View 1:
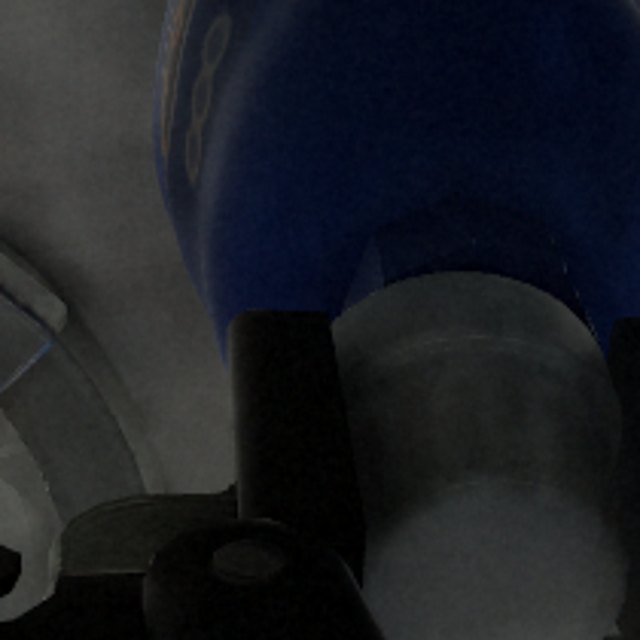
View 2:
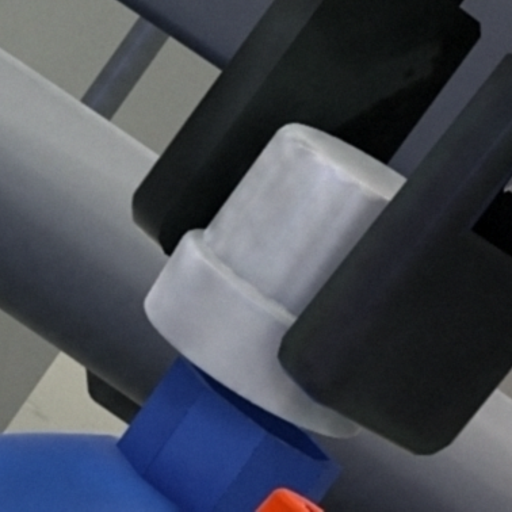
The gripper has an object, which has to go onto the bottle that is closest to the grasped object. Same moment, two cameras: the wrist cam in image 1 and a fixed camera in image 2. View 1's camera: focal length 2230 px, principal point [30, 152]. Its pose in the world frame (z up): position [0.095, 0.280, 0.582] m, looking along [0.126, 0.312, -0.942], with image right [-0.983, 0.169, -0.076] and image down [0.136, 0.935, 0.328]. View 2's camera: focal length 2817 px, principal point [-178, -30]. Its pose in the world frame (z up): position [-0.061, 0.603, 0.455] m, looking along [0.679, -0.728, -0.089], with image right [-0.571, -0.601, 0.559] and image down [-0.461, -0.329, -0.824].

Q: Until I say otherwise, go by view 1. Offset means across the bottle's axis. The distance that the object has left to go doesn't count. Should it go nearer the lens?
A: Yes
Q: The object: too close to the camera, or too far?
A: Too far
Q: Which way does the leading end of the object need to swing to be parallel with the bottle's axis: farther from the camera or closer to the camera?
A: Farther
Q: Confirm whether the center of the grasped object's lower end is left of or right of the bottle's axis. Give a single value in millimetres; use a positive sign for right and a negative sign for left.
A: -2.7
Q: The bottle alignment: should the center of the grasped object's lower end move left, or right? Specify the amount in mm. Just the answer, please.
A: Right, 2.7 mm
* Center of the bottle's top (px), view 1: [475, 357]
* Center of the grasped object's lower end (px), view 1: [450, 403]
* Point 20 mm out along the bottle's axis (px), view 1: [506, 473]
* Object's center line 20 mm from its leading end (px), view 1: [486, 558]
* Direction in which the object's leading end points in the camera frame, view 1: [0.04, -0.45, 0.89]
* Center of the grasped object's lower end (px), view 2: [248, 368]
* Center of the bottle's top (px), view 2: [260, 411]
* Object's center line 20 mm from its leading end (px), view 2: [352, 200]
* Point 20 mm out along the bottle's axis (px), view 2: [376, 248]
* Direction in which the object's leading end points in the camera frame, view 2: [-0.48, 0.86, 0.19]
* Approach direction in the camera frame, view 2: [-0.56, 0.82, 0.09]
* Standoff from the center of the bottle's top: 2.9 mm
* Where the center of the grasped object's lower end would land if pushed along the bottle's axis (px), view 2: [232, 392]
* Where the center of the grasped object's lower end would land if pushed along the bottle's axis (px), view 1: [447, 388]
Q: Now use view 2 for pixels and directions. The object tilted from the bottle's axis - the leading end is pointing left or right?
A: Right
